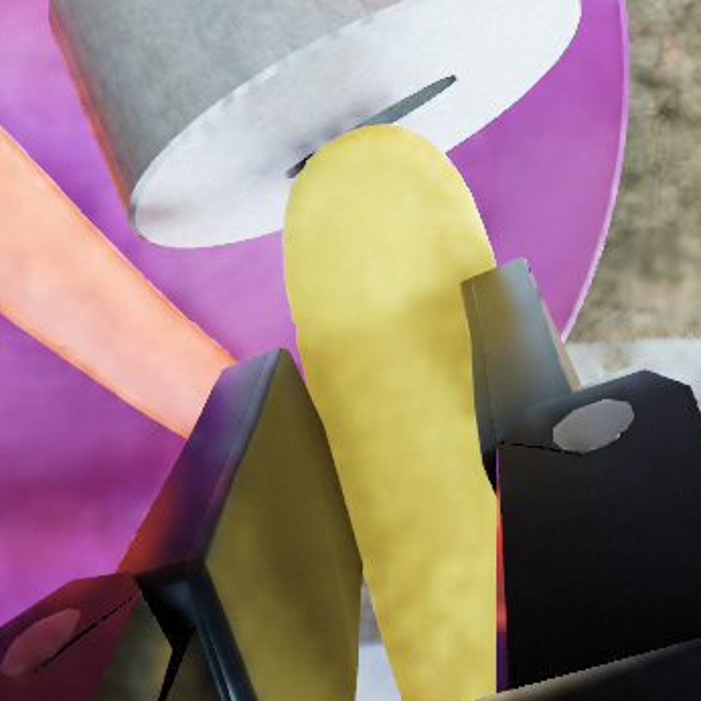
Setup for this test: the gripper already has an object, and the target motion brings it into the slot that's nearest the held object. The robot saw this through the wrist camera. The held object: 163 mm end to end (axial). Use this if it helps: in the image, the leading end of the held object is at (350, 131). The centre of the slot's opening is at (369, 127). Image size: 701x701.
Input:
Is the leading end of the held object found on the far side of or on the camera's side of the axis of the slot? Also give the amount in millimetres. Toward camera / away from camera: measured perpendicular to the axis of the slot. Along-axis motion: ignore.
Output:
Camera's side, 6 mm
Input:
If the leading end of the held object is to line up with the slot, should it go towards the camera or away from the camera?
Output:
Away
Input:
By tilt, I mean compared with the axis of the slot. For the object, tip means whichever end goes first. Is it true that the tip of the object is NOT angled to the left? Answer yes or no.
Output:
yes
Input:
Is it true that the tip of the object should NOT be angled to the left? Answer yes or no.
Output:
no
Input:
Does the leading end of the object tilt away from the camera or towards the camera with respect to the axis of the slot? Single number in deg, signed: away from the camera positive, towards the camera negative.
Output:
+1.4
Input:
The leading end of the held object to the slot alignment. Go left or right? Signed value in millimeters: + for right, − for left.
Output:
+2
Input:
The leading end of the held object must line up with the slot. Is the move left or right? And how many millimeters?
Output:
Right, 2 mm
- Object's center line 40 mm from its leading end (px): (458, 512)
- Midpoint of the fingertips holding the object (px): (418, 401)
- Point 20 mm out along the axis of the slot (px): (449, 281)
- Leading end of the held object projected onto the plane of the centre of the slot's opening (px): (345, 122)
